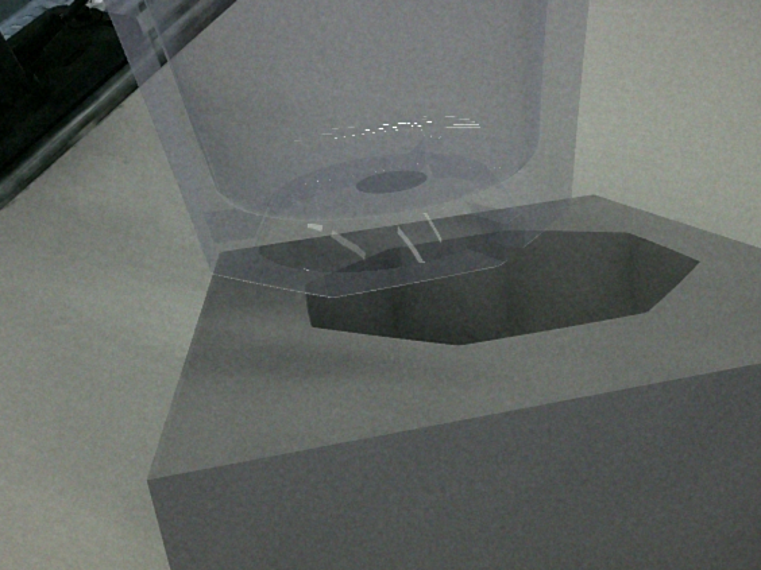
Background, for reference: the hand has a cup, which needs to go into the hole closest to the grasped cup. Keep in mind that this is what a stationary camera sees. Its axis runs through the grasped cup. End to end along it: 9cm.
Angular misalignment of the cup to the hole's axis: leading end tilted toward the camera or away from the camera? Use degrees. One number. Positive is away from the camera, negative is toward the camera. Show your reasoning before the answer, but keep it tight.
If it were straight, the cup would be seen about 80° from end-on
It's seen about 71° from end-on
Its rear end leans 80 - 71 = 9° toward the camera, so its leading end points away from the camera
Answer: 9
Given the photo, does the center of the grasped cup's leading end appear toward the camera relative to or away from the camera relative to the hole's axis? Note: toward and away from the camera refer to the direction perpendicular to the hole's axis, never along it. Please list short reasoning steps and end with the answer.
Leading end at (384, 218), hole at (489, 273)
Gap along the axis ≈ 14.2 mm
Pushed straight in, it lands at (394, 292)
Its miss has a component of 8.2 px toward the camera
Scale that way ≈ 1.42 px/mm
Offset = 8.2 / 1.42 = 5.8 mm
Answer: Toward
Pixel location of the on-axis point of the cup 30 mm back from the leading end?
(359, 44)
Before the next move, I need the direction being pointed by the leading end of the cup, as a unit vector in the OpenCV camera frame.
[0.12, 0.88, 0.46]
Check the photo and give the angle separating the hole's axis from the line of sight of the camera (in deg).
75°
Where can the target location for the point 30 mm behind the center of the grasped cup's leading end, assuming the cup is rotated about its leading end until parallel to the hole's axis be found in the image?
(361, 42)
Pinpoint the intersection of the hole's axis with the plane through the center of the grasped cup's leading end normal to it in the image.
(483, 201)
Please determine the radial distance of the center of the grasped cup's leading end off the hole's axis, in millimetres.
19.3 mm
